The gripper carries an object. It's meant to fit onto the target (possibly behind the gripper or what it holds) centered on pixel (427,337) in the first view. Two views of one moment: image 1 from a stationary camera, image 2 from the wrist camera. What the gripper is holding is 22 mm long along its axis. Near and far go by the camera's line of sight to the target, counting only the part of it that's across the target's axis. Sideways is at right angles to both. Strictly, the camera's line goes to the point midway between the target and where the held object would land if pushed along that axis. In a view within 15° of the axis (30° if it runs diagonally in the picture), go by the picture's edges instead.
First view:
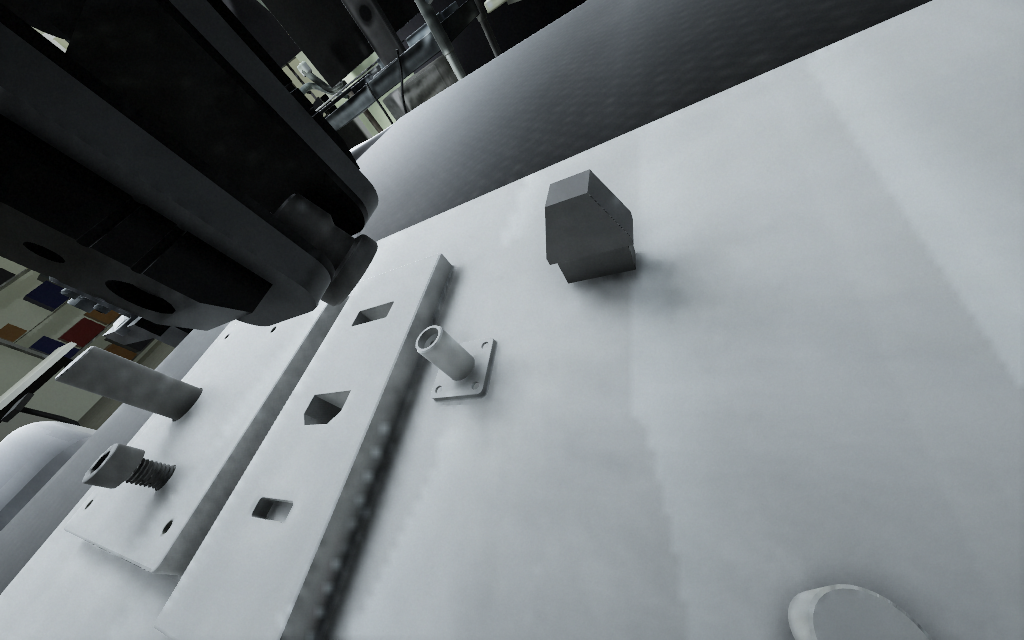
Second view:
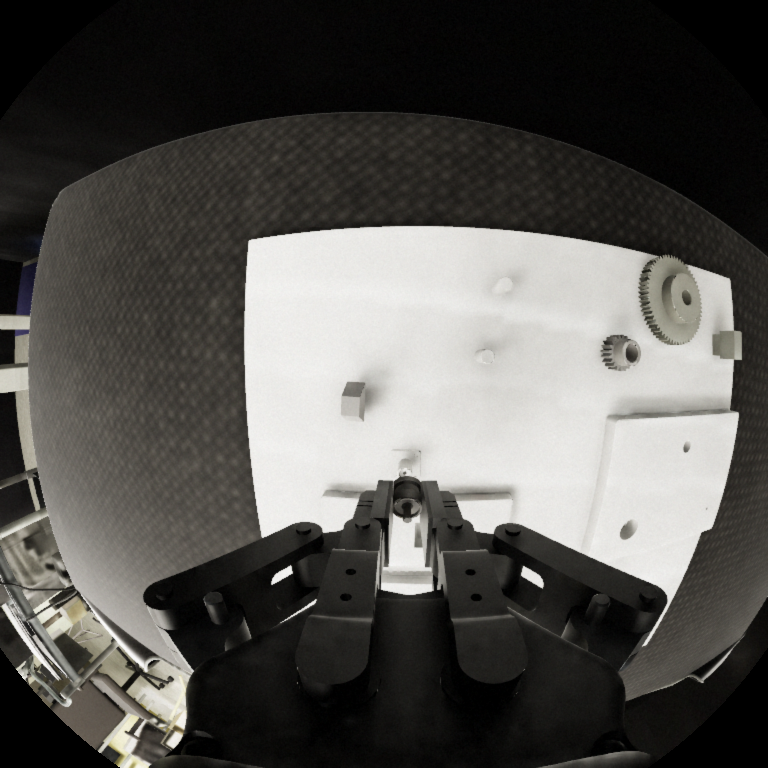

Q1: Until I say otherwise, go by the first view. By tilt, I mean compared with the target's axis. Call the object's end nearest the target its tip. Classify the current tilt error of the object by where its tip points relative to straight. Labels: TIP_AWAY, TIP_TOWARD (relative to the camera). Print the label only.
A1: TIP_TOWARD

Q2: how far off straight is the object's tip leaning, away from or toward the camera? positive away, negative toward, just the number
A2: -12°

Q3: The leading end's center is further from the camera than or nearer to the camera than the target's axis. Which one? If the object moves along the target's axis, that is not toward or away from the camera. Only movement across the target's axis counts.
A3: Nearer

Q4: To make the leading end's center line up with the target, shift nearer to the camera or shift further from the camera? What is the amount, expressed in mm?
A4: Further, 3.3 mm

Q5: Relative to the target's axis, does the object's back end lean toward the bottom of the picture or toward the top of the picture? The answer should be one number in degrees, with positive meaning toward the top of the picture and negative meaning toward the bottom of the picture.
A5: -11

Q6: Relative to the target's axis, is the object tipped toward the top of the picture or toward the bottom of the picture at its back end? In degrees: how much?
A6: Down, 11°
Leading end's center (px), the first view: (357, 275)
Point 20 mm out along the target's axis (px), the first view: (365, 284)
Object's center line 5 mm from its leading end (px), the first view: (331, 259)
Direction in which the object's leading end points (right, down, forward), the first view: [0.69, 0.49, 0.53]
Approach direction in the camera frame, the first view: [0.47, 0.59, 0.66]
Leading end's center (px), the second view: (406, 487)
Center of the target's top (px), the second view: (404, 474)
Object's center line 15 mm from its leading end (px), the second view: (407, 509)
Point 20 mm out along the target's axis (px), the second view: (403, 489)
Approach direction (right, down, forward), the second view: [0.09, -0.10, 0.99]
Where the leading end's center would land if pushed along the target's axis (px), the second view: (407, 469)
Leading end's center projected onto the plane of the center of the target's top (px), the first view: (434, 341)
